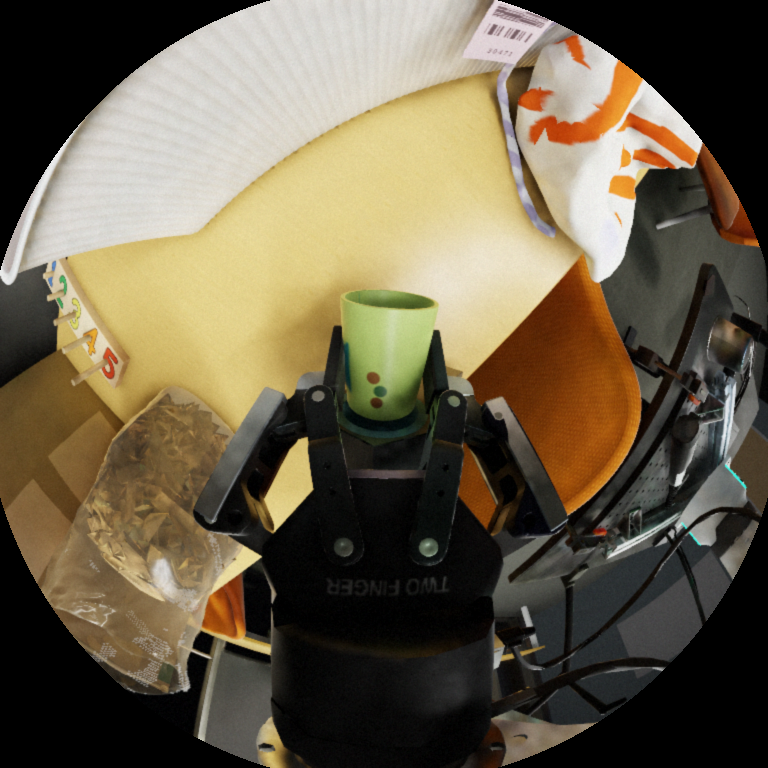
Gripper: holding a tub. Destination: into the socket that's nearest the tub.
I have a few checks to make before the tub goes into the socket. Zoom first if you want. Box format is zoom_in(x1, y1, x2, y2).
zoom_in(280, 280, 490, 490)
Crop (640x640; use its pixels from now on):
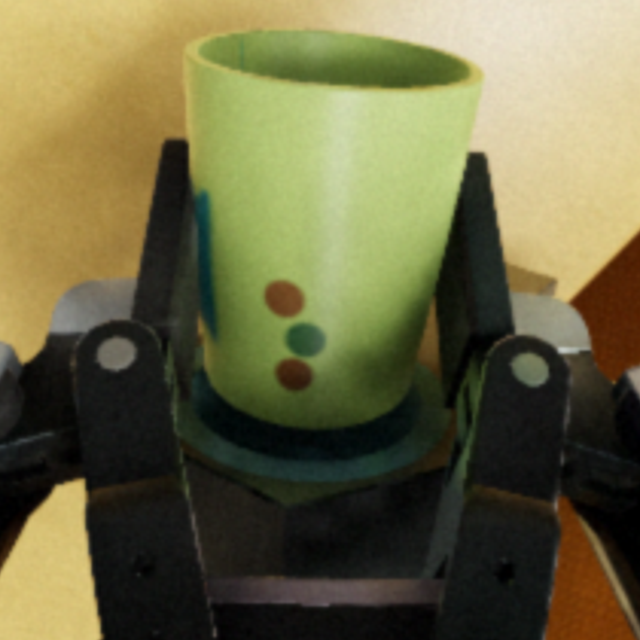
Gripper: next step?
Swing the tub's tail end 3° farther from the camera, pivoting on its leading end. Move the tub 2.0 mm closer to the camera. Then push it straight in.
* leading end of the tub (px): (308, 370)
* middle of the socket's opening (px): (306, 393)
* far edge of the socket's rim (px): (310, 339)
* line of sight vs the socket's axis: 59°
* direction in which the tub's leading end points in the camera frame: [-0.07, 0.87, 0.48]
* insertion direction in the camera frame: [-0.07, 0.90, 0.44]
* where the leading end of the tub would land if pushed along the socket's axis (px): (307, 387)
